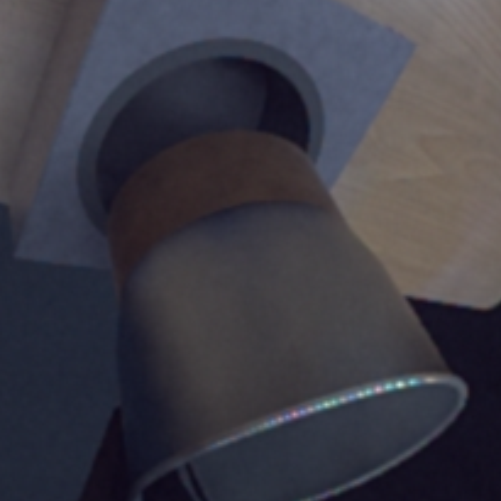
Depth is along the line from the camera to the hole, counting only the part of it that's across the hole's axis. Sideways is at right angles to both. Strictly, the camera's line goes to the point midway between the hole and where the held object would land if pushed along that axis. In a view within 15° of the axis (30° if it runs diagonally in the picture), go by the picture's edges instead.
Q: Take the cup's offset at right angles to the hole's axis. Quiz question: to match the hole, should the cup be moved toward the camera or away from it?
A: Toward it
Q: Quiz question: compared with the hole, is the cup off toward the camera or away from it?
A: Away from it
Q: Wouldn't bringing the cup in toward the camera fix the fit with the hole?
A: Yes
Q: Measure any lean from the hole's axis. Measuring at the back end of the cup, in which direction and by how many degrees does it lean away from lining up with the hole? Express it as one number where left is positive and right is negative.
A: +7°
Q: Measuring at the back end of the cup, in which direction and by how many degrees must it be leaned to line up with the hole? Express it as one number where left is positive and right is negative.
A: -7°
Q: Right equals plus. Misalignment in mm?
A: -7.0 mm
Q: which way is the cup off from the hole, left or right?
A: left
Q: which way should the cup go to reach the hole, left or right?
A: right
